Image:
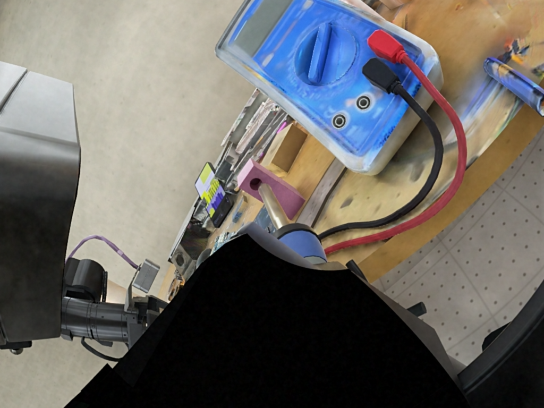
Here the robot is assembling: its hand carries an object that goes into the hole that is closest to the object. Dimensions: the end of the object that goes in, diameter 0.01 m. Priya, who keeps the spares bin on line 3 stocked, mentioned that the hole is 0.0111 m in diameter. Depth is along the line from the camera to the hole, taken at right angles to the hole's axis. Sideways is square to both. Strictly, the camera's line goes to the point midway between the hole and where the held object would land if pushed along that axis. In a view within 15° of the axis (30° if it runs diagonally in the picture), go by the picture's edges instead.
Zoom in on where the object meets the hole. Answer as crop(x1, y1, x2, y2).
crop(220, 130, 320, 230)
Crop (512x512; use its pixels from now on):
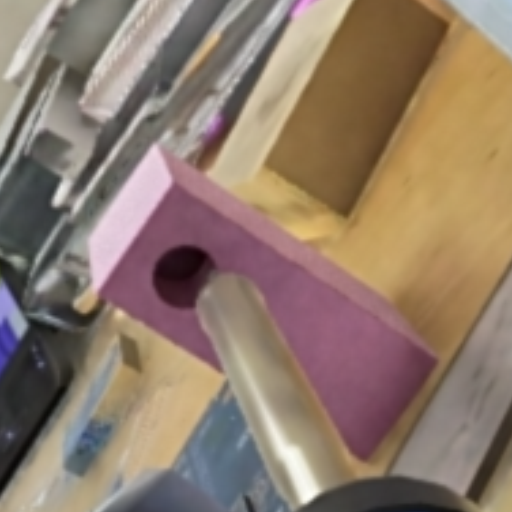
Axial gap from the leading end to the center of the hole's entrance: 2.5 mm
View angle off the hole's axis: 16.2°
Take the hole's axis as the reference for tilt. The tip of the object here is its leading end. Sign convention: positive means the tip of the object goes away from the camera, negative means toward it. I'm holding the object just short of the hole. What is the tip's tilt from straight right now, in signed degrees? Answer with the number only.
-3.7
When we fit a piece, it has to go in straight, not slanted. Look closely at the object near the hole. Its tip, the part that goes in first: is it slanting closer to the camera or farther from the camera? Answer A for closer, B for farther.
A
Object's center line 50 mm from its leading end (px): x=271, y=389
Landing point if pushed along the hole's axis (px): x=210, y=267
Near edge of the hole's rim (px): x=173, y=247
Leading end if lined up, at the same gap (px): x=186, y=281
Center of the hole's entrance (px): x=185, y=277
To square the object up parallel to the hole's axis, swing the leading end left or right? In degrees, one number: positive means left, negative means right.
-1.0
